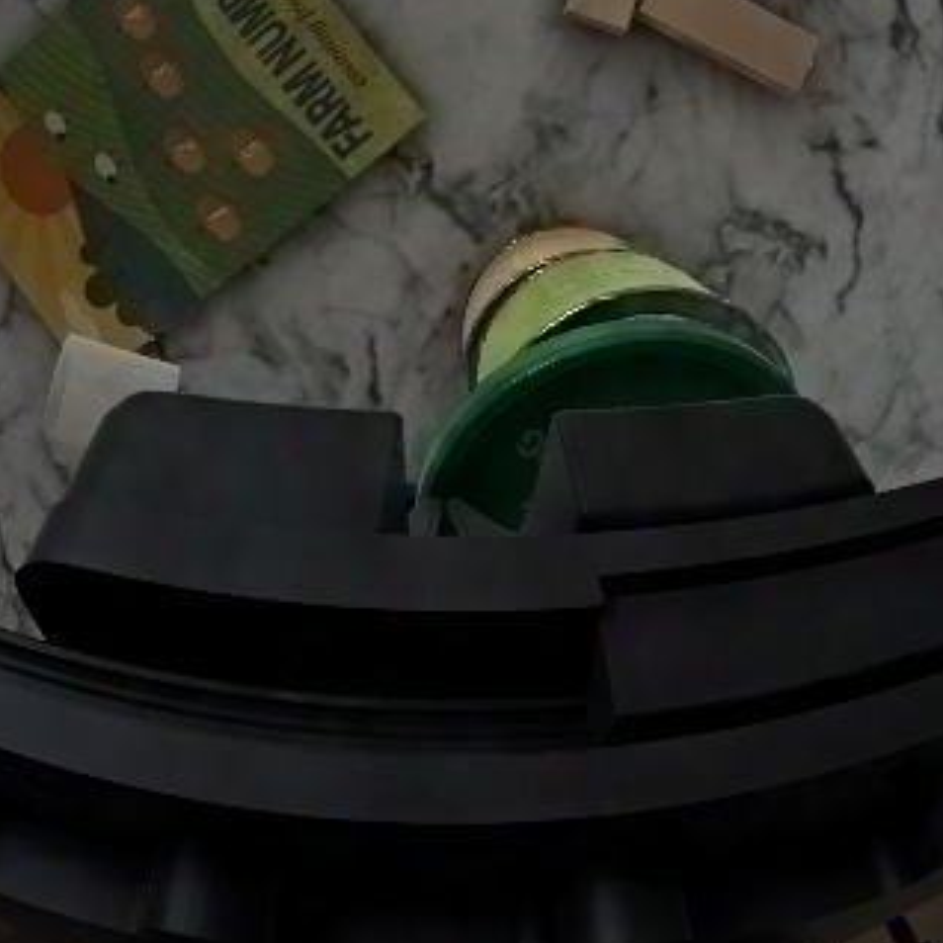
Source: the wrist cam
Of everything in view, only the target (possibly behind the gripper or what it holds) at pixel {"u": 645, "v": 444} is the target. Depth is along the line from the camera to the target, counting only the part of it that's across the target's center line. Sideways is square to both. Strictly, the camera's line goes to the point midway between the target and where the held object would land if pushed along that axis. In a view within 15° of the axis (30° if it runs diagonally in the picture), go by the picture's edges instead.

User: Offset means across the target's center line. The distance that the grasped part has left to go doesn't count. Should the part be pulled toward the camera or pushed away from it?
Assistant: pushed

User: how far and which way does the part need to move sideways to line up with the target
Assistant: 10.8 mm right

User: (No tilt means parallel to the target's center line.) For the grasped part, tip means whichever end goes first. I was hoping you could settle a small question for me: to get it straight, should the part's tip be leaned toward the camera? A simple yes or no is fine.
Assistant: No

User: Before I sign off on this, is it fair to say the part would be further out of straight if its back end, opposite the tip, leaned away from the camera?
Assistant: Yes
